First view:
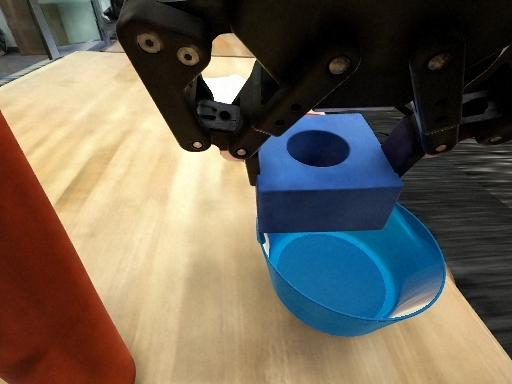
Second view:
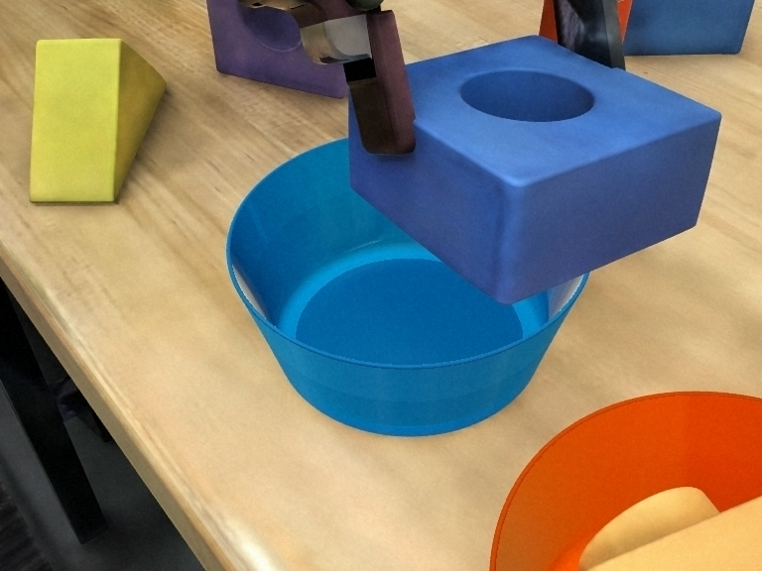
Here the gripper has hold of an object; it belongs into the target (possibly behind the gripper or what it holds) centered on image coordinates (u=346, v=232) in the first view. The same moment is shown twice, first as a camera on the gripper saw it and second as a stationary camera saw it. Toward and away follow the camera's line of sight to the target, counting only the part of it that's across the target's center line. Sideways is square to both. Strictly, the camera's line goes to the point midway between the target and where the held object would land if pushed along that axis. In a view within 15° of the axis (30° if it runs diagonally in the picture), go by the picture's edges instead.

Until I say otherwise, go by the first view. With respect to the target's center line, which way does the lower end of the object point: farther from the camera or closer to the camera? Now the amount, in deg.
farther, 7°
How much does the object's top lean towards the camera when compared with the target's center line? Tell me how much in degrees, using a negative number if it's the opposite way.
+7
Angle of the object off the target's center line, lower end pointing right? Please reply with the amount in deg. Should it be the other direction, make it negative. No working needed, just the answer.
+2
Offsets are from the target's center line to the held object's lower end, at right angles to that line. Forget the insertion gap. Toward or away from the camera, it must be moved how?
Toward the camera
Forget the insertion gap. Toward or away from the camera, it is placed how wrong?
Too far away from the camera
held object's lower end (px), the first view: x=309, y=189
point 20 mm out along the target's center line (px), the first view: x=355, y=210
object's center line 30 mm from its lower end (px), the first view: x=315, y=155
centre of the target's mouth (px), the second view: x=408, y=232
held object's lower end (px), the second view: x=517, y=208
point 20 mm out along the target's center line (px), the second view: x=408, y=183
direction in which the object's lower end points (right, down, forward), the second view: [0.00, 0.81, 0.58]
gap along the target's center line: 16 mm
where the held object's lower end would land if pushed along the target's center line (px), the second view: x=513, y=246
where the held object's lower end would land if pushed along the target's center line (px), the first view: x=306, y=206
